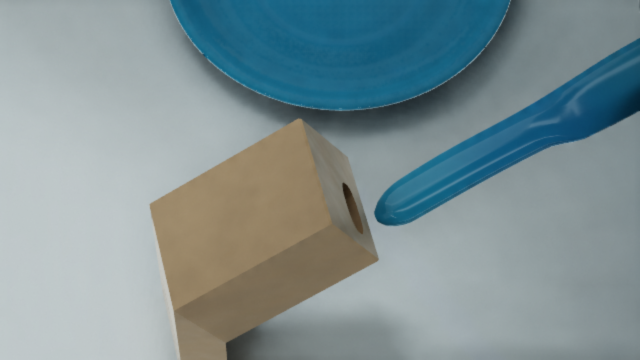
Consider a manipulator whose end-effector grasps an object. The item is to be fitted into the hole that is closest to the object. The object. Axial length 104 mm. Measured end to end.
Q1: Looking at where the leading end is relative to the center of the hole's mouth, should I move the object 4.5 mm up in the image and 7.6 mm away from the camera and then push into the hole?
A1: Not yet. That move goes the wrong way. Swing the object's back end 2.8° away from the camera, pivoting on its leading end. Shift the object 4.5 mm up in the image and 7.6 mm towards the camera. Then push it straight in.
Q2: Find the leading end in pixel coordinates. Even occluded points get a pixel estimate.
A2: [376, 216]
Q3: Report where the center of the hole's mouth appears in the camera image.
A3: [352, 208]
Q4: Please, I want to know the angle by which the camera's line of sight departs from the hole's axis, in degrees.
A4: 72.5
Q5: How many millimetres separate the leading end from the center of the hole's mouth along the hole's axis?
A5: 1.8 mm
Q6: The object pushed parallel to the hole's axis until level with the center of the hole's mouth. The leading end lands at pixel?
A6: [370, 220]
